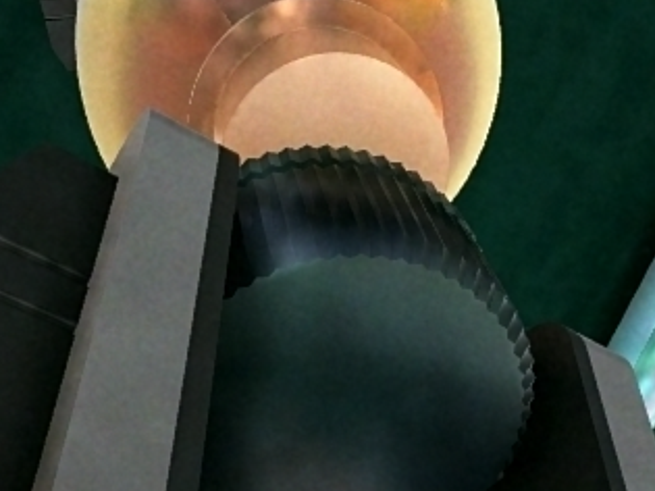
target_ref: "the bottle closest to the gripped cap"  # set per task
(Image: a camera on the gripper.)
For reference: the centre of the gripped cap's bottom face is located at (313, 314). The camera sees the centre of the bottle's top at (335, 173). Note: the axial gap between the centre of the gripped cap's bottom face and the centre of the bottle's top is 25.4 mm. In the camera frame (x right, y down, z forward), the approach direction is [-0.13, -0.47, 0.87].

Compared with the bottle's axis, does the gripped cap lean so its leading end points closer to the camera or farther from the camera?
Closer

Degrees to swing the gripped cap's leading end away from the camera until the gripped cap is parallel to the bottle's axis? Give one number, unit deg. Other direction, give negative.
+3

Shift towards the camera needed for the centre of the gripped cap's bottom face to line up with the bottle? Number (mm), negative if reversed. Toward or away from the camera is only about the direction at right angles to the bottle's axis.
+2.6

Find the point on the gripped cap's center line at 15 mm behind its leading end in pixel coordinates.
(339, 410)

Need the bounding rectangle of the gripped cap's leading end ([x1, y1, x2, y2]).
[135, 144, 484, 457]

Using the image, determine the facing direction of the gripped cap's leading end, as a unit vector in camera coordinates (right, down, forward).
[-0.14, -0.51, 0.85]

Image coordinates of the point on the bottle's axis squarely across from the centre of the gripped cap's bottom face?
(374, 265)
